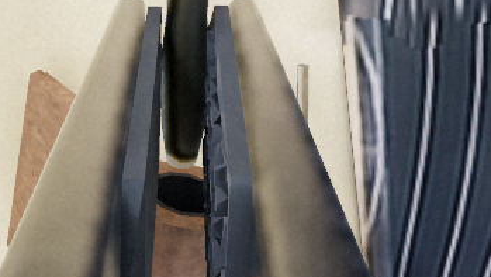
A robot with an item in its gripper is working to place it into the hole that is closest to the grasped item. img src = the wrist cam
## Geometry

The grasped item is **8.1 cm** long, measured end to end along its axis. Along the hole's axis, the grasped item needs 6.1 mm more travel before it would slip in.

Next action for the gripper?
Tilt the item's back end 8.4 deg right and 13.8 deg away from the camera, pivoting on its leading end. Move the item 2.0 mm right. Then slide it straight in.
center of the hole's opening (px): (185, 193)
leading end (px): (181, 158)
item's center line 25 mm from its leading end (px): (186, 23)
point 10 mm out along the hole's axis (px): (198, 139)
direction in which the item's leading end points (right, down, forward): [0.01, 0.79, 0.61]
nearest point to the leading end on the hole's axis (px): (193, 161)
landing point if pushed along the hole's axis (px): (173, 190)
